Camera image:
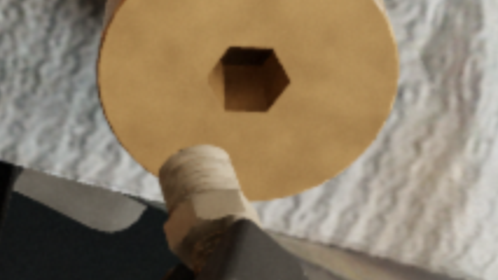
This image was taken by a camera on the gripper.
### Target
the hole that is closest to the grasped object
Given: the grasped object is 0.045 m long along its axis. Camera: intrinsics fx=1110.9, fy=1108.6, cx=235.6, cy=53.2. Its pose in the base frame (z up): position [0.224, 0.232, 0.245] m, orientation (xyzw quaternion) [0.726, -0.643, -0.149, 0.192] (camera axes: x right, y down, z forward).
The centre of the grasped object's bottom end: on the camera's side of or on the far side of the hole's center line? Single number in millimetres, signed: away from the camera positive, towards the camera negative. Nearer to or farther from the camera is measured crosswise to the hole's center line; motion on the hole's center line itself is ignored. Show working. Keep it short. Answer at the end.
Leading end at (193, 167), hole at (248, 80)
Gap along the axis ≈ 33.9 mm
Pushed straight in, it lands at (193, 75)
Its miss has a component of 6.6 px towards the camera
Scale that way ≈ 4.21 px/mm
Offset = 6.6 / 4.21 = 1.6 mm
=> -1.6

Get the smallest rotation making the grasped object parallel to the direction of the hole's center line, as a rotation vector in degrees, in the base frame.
[-16, 14, 0]

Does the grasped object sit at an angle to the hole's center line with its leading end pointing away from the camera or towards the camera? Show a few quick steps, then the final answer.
Leading end at (193, 167)
10 mm back along its center line: (207, 211)
If it were straight, that would be at (193, 200)
The difference has a component of 13.6 px away from the camera
At about 4.73 px/mm, that's 13.6 / 4.73 = 2.9 mm
Its tail end leans asin(2.9 / 10) = 17° that way, so its leading end points towards the camera
=> Towards

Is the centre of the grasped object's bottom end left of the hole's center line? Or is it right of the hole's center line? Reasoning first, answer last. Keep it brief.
Leading end at (193, 167), hole at (248, 80)
Gap along the axis ≈ 33.9 mm
Pushed straight in, it lands at (193, 75)
Its miss has a component of 54.3 px left
Scale that way ≈ 4.84 px/mm
Offset = 54.3 / 4.84 = 11.2 mm
=> Left

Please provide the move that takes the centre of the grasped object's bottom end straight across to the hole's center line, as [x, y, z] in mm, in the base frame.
[0.2, -11.3, 0.0]

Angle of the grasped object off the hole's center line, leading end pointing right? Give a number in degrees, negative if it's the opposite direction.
-14

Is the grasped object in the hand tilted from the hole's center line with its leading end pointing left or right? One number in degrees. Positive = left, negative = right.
14
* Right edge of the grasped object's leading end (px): (229, 159)
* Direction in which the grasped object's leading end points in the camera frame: [-0.28, -0.68, 0.68]
